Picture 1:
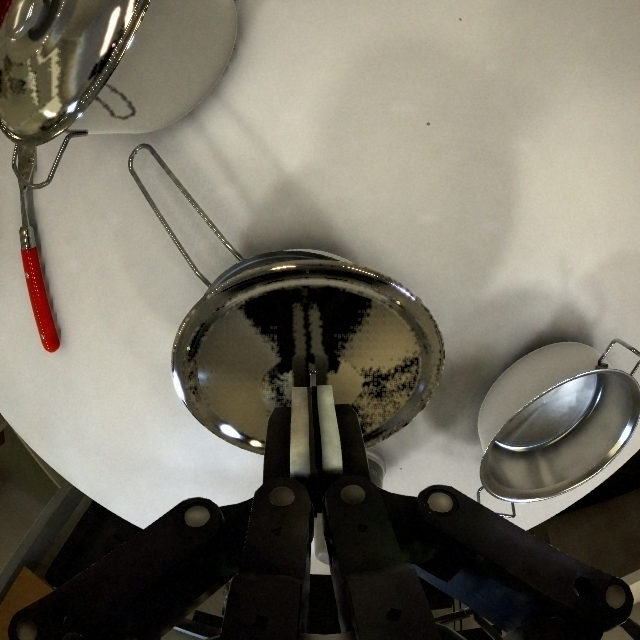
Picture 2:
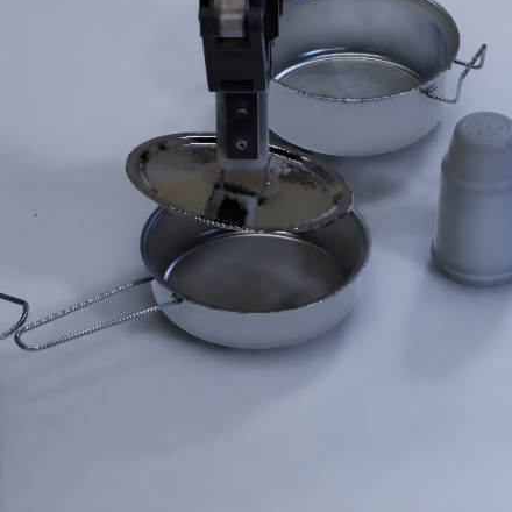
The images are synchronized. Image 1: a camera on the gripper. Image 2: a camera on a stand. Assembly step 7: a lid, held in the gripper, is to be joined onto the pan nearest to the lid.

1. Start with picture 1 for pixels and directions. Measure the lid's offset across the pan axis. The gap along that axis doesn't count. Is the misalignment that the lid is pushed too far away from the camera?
No
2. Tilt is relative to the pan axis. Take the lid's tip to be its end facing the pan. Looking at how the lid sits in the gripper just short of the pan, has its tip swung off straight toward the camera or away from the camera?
Its tip has swung 5° toward the camera.
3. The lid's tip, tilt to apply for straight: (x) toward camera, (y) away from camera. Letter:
y
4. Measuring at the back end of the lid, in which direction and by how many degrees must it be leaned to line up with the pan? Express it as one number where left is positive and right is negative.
+15°
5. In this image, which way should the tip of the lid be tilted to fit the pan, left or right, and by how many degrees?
Right, 15 degrees
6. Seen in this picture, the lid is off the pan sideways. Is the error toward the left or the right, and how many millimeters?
Toward the right, 10.5 mm
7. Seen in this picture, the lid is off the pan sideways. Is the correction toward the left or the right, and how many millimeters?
Toward the left, 10.5 mm
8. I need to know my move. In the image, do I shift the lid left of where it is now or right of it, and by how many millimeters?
Left of it, 10.5 mm
